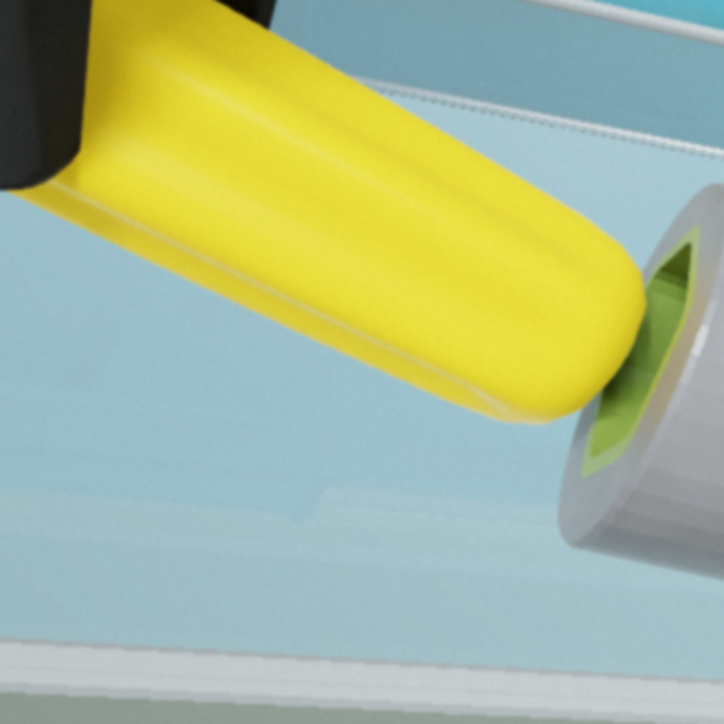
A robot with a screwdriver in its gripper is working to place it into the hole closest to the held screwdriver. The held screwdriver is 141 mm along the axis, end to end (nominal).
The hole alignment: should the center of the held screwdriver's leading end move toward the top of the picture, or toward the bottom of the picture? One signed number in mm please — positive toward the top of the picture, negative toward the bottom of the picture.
1.6
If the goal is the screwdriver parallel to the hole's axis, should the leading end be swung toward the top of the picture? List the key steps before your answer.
Leading end at [616, 357]
30 mm back along its center line: [288, 183]
If it were straight, that would be at [248, 239]
The difference has a component of 68.0 px toward the top of the picture
At about 13.96 px/mm, that's 68.0 / 13.96 = 4.9 mm
Its back end leans asin(4.9 / 30) = 9° that way, so its leading end points toward the bottom of the picture
Answer: Yes
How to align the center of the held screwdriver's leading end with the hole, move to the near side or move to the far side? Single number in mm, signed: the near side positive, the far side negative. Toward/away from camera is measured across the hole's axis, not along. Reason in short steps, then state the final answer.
Leading end at [616, 357], hole at [642, 346]
Gap along the axis ≈ 0.8 mm
Pushed straight in, it lands at [624, 360]
Its miss has a component of 10.2 px to the far side
Scale that way ≈ 2.38 px/mm
Offset = 10.2 / 2.38 = 4.3 mm
Answer: 4.3
